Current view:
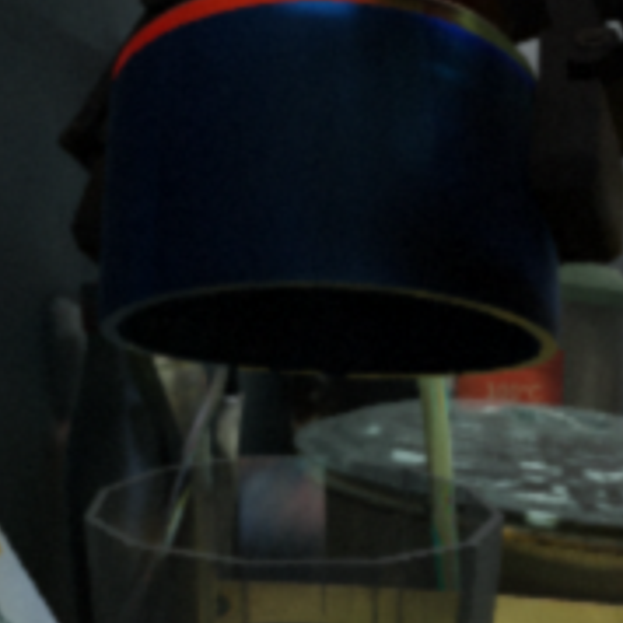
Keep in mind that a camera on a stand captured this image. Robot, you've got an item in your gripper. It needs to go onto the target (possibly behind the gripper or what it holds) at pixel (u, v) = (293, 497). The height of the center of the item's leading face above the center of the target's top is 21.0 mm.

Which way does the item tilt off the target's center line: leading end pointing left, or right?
left

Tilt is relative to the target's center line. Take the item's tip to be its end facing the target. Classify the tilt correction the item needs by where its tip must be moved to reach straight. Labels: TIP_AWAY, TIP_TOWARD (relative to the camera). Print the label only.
TIP_AWAY

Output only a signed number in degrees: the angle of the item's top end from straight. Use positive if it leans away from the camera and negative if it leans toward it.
16

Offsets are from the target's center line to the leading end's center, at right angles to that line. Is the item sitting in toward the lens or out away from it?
out

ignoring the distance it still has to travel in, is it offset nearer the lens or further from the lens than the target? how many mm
further from the lens, 7.7 mm

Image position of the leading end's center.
[329, 340]

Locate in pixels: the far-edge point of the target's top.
[297, 455]

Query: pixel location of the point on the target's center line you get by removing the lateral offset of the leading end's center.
[291, 344]

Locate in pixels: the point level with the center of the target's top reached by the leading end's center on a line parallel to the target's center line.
[329, 485]
